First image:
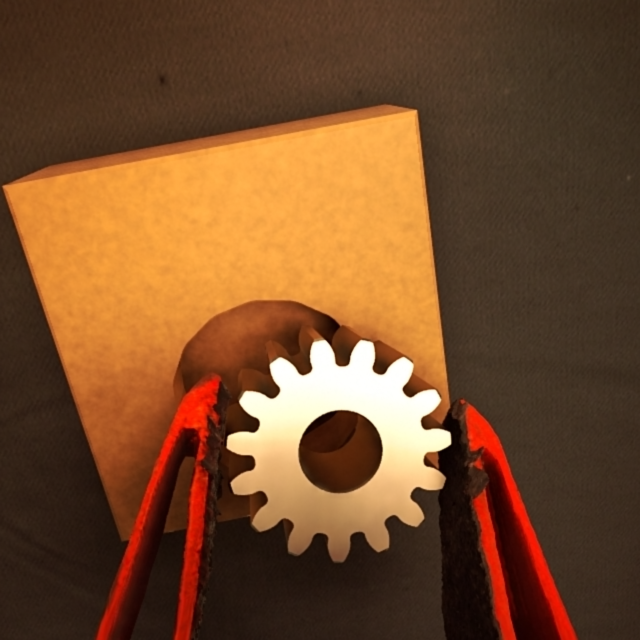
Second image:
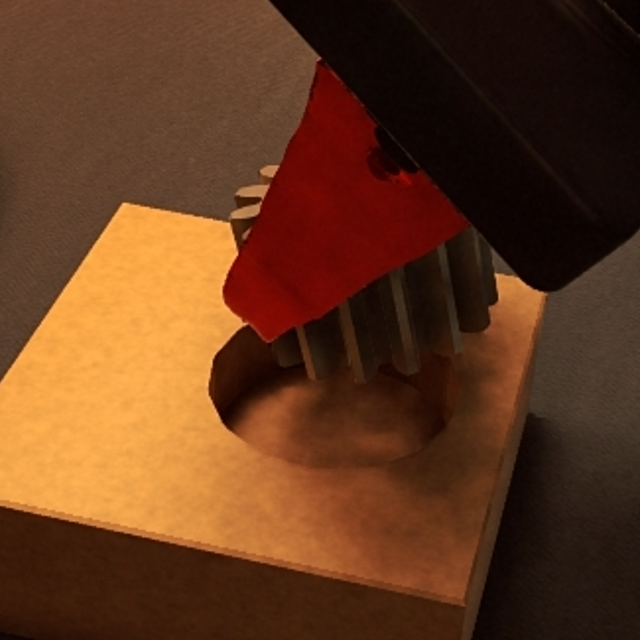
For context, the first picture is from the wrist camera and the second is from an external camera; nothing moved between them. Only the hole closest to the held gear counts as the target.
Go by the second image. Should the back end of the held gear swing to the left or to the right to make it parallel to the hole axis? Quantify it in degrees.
12.9° right
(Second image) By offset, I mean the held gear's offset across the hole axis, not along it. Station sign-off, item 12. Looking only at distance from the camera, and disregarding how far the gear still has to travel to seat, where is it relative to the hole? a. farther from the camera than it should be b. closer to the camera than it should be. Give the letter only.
a
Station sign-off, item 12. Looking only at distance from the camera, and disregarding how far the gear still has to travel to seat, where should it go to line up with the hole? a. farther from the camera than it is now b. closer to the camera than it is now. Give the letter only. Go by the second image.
b
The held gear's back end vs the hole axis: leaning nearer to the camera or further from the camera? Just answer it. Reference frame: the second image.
further
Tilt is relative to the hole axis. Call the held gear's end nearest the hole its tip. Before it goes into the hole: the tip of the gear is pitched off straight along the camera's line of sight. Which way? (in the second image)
Toward the lens
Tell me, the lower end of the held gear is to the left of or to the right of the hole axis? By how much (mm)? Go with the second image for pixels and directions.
7.4 mm right
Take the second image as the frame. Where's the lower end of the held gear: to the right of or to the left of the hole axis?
right
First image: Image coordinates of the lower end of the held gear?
(323, 419)
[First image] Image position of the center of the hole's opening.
(271, 391)
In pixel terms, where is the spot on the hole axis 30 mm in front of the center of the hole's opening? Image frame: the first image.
(276, 461)
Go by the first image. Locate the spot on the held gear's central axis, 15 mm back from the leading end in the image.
(333, 436)
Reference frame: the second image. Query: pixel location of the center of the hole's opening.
(334, 381)
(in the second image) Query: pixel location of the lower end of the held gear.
(379, 315)
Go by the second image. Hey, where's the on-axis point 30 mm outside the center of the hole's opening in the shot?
(339, 241)
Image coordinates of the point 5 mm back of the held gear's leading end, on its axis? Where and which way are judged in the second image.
(374, 291)
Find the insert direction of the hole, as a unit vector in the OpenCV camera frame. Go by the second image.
[-0.07, 0.71, 0.70]
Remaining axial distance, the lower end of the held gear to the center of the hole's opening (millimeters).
8.1 mm
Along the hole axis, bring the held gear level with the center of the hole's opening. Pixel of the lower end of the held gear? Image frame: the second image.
(377, 350)
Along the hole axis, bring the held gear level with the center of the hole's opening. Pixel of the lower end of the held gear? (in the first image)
(320, 402)
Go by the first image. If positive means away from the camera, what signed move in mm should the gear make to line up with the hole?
-4.7 mm
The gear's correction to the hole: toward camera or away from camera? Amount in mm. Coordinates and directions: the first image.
Toward camera, 4.7 mm.
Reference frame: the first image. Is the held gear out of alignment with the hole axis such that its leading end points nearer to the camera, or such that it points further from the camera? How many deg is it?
14.3° further
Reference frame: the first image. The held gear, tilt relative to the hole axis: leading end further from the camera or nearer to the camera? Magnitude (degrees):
14.3° further
